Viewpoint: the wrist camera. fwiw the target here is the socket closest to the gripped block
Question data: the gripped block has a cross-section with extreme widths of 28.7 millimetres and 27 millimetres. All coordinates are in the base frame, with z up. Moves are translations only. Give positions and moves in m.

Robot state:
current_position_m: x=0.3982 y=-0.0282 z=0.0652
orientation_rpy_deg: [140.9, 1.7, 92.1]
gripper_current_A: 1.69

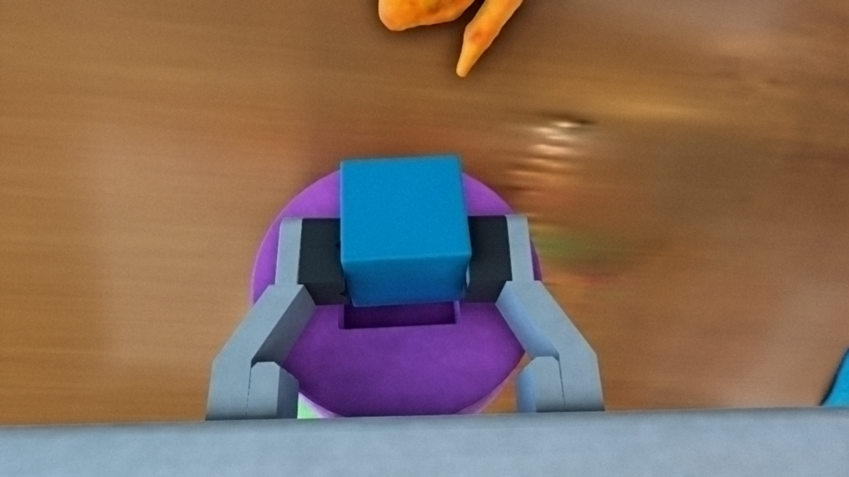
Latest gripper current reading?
1.69 A

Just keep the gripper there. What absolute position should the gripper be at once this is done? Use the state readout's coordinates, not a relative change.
x=0.3982 y=-0.0282 z=0.0652
